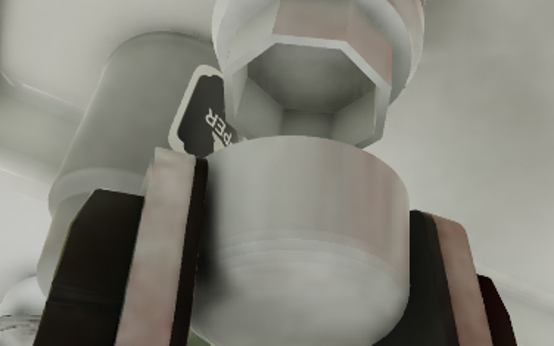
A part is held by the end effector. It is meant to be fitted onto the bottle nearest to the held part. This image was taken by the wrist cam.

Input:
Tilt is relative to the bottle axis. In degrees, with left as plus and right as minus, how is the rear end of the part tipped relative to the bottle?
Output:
-8°
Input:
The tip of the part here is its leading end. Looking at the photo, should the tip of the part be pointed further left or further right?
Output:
It should be pointed further right.
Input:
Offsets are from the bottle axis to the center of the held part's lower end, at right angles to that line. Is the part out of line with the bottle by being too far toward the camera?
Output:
No
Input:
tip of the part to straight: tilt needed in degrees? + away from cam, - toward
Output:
+4°
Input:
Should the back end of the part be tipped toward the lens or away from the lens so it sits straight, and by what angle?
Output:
Toward the lens, 4°
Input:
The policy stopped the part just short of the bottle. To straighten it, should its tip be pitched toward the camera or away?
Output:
Its tip should be pitched away from the camera.
